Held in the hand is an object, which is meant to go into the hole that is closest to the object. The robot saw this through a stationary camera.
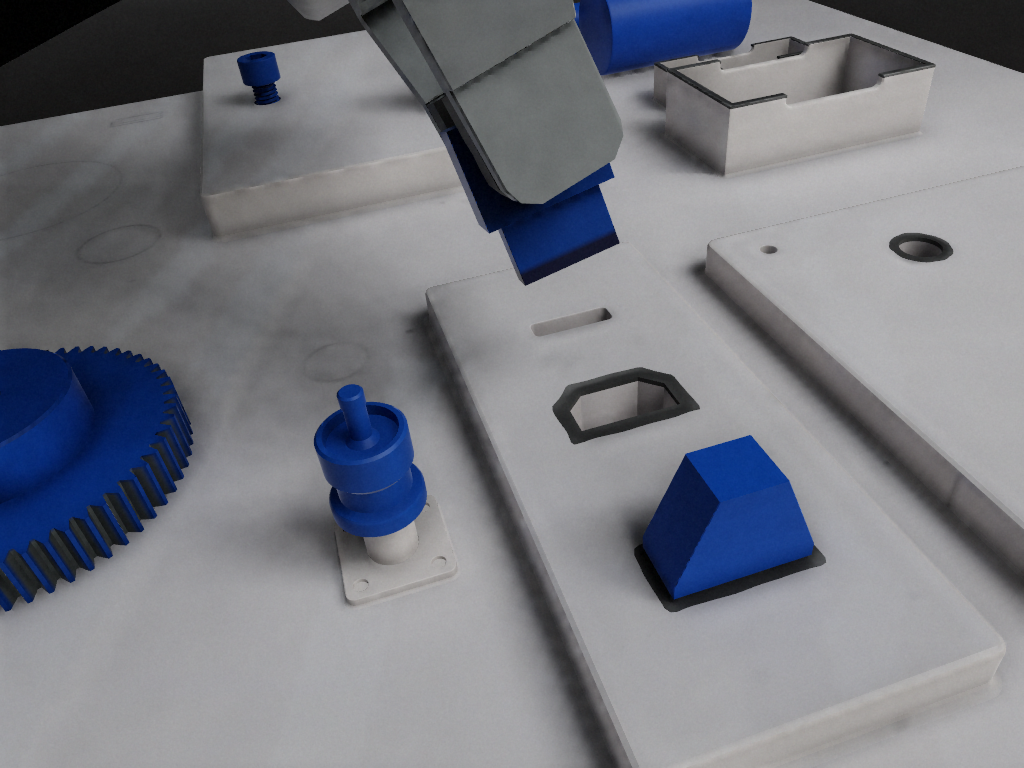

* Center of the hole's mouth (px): [620, 400]
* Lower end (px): [566, 260]
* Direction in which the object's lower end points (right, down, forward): [0.38, 0.86, 0.34]
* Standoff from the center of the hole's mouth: 26.3 mm
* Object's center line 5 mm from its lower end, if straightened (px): [565, 232]
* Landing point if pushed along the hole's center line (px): [573, 386]

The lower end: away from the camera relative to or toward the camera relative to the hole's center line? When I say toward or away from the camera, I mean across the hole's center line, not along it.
Away

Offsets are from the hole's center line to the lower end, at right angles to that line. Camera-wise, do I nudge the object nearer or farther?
nearer

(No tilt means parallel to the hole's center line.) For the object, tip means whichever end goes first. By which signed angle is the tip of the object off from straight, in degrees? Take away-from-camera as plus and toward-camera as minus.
-14.8°

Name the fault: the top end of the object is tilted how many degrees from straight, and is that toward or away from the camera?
14.8 degrees away from the camera

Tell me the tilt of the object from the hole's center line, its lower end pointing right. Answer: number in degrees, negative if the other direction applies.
18.6

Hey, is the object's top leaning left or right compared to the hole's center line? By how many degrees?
Left, 18.6°

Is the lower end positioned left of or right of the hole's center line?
Left
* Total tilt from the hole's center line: 23.6°
